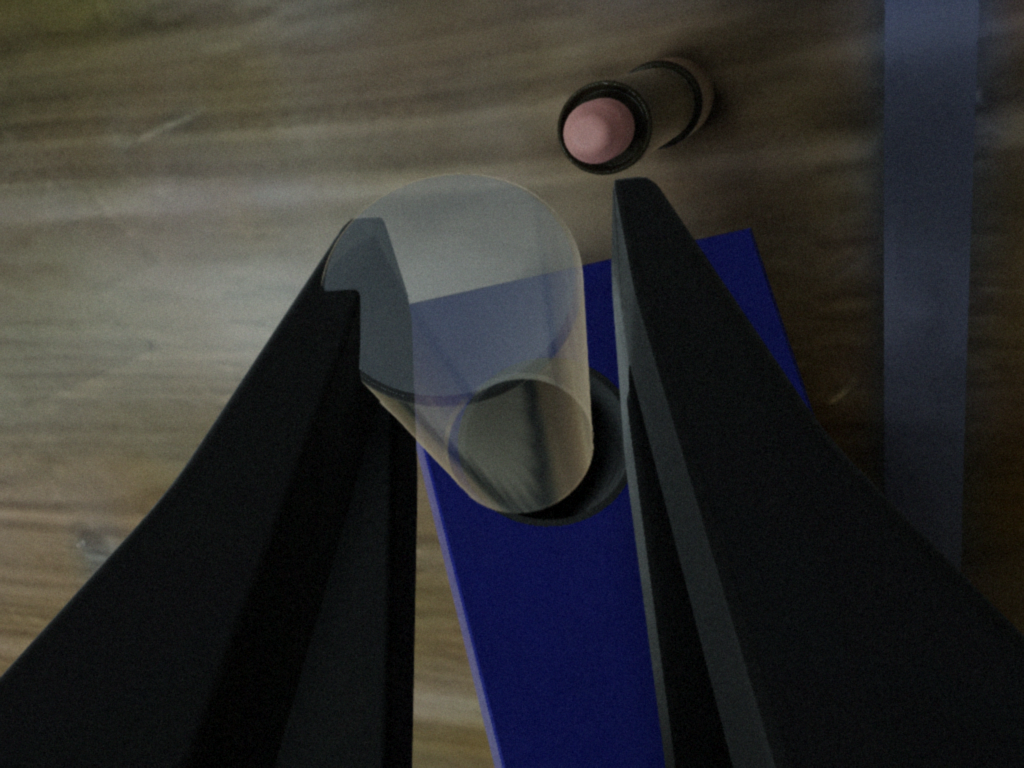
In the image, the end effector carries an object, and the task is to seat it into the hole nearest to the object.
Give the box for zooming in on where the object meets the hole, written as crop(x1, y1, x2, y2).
crop(220, 140, 790, 710)
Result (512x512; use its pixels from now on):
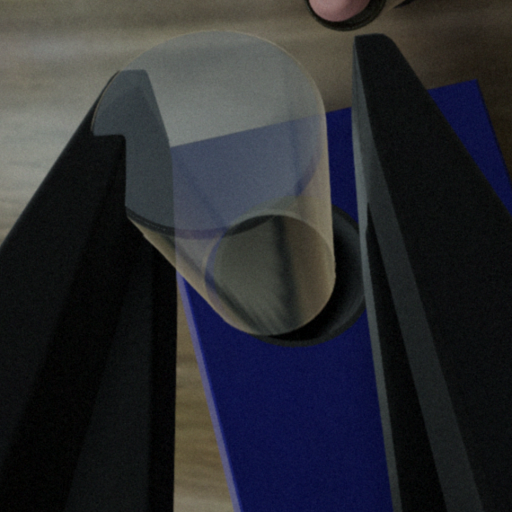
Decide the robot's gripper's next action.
Swing the object's tail end 10° right and 3° toward the bottom of the picture, pivoting on its leading end. Shift the object 5.4 mm right and 2.1 mm toward the top of the picture. Then push it straight in.
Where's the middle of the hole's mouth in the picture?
(295, 270)
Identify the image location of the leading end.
(269, 273)
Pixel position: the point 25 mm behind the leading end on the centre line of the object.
(254, 231)
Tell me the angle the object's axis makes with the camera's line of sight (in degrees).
13
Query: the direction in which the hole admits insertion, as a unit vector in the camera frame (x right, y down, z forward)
[-0.10, 0.22, 0.97]
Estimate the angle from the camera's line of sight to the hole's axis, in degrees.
12
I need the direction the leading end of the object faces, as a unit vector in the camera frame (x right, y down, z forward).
[0.09, 0.27, 0.96]
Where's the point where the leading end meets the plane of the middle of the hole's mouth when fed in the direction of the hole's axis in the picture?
(263, 282)
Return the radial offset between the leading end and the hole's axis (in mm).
5.7
